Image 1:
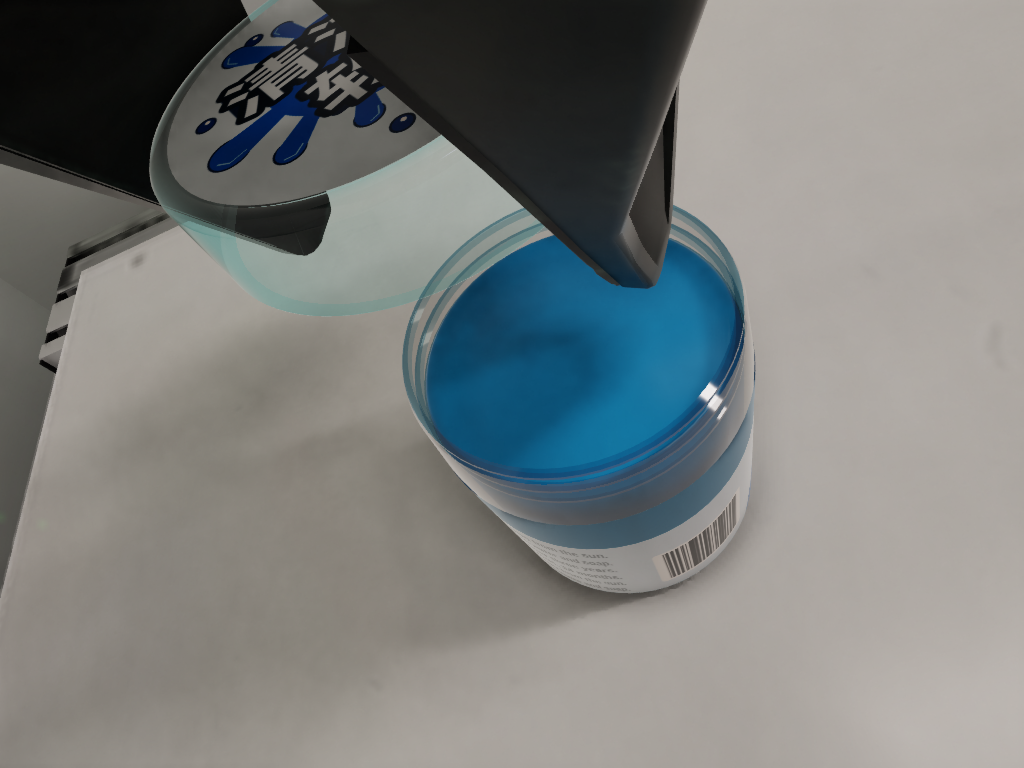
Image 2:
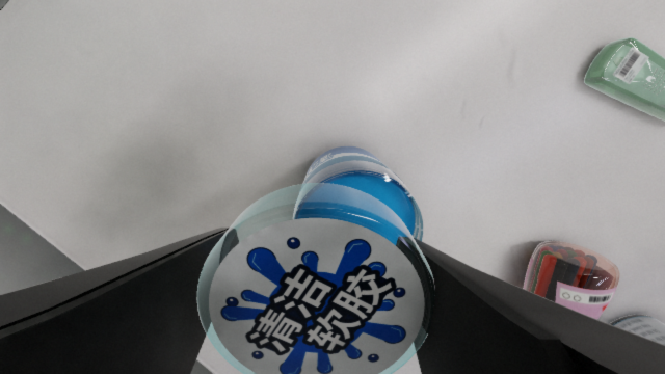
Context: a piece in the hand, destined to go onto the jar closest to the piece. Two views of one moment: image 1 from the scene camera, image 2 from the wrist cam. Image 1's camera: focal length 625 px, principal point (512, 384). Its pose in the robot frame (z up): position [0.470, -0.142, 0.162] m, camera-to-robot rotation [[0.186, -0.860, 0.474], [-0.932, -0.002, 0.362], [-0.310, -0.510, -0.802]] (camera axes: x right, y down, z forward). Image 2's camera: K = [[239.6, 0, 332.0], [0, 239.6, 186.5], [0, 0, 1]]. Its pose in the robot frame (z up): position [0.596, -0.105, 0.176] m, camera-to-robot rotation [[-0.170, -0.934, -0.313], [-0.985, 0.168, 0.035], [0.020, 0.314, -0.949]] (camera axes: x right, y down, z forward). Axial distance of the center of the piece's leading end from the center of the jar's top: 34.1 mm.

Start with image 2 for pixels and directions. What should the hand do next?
Shift the piece 16 mm right and 7 mm farther from the camera. Then push it straight on.
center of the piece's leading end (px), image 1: (409, 143)
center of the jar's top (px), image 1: (559, 315)
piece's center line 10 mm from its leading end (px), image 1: (376, 84)
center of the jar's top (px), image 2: (357, 236)
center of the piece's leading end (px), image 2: (319, 276)
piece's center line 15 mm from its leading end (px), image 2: (317, 312)
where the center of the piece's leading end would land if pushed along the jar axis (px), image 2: (321, 227)
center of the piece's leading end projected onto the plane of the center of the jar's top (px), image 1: (486, 286)
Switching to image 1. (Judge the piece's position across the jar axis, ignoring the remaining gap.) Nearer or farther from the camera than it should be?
farther
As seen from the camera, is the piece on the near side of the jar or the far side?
far
